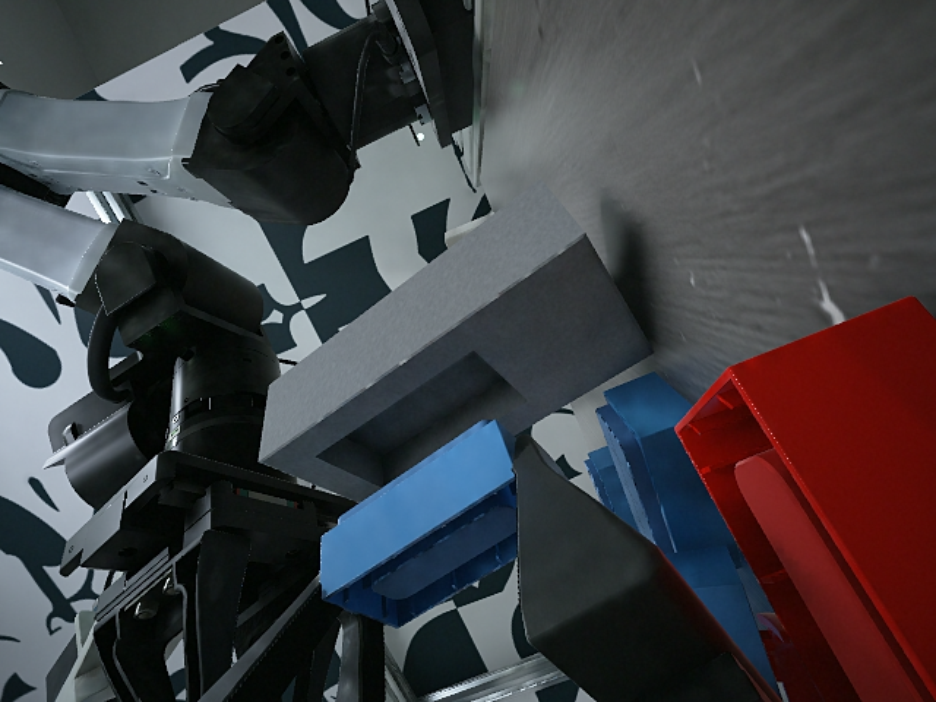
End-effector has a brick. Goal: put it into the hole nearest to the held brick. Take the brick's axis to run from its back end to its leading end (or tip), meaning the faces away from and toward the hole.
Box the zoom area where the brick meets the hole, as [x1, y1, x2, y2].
[200, 280, 600, 680]
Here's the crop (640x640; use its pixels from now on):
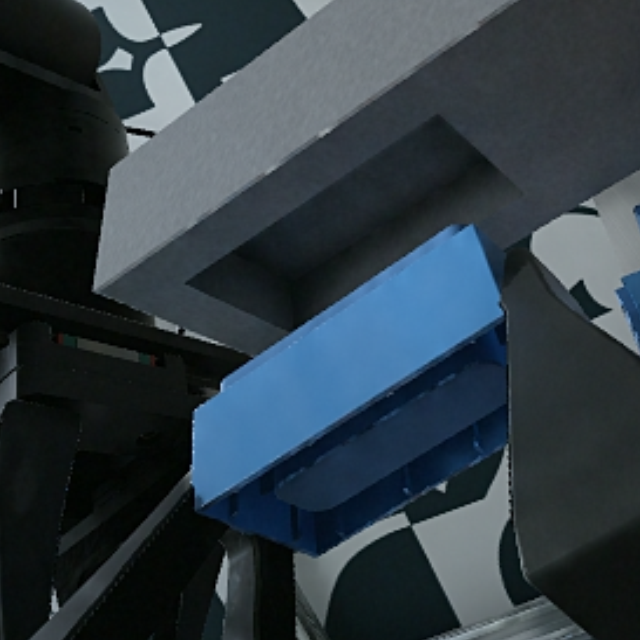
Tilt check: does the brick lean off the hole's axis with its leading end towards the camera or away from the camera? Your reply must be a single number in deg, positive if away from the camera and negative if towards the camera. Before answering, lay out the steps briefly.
If it were straight, the brick would be seen about 60° from end-on
It's seen about 53° from end-on
Its back end leans 60 - 53 = 7° towards the camera, so its leading end points away from the camera
Answer: +7
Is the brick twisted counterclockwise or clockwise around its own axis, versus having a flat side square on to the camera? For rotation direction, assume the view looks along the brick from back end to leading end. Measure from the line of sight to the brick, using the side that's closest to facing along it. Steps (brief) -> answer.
Across its leading end, its midline runs from (262, 407) to (498, 252)
Square to the camera, that would run from (223, 369) to (520, 298)
So it's rolled about 31° counterclockwise
Answer: Counterclockwise
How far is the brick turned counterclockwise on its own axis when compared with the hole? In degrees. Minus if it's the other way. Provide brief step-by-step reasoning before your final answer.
Across its leading end, its midline runs from (262, 407) to (498, 252)
Matched to the hole, that would run from (264, 408) to (496, 250)
So it's rolled about 1° clockwise
Answer: -1
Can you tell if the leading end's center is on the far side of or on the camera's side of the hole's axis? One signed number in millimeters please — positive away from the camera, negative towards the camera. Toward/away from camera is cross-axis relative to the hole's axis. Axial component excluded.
+4.0
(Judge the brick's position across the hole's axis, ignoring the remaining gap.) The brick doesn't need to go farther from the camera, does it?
No, it doesn't.
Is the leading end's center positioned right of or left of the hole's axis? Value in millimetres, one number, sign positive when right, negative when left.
+0.4
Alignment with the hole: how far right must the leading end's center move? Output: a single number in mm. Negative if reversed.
-0.4
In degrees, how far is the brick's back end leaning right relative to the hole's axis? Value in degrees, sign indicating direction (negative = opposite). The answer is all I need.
+1
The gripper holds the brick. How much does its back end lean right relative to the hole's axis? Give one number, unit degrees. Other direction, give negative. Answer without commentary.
+1
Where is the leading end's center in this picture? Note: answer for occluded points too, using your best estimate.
(375, 332)
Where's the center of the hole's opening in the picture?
(356, 238)
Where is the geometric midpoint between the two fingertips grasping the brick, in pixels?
(390, 366)
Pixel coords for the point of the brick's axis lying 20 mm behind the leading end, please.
(394, 426)
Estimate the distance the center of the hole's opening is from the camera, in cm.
15.5 cm
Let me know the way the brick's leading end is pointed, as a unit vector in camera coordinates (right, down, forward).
[-0.22, -0.57, 0.79]
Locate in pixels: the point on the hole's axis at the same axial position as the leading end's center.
(371, 322)
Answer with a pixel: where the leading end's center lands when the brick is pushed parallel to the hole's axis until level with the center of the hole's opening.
(360, 249)
